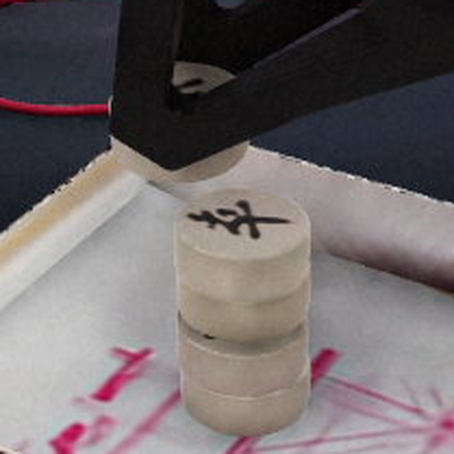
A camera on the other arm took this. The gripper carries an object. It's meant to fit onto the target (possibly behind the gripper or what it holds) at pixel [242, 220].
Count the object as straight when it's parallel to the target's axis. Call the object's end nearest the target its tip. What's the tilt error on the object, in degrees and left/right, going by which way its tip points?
2° right
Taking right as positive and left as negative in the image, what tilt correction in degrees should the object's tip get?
-2°
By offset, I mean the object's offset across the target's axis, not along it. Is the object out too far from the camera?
Yes
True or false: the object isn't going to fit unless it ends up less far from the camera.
True
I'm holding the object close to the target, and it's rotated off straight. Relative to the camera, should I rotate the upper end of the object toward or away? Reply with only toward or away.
away
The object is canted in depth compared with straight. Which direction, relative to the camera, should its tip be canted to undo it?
Toward the camera
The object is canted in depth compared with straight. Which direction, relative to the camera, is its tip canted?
Away from the camera
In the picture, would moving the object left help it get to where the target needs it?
No
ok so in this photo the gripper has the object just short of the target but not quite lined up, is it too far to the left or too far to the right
too far to the left
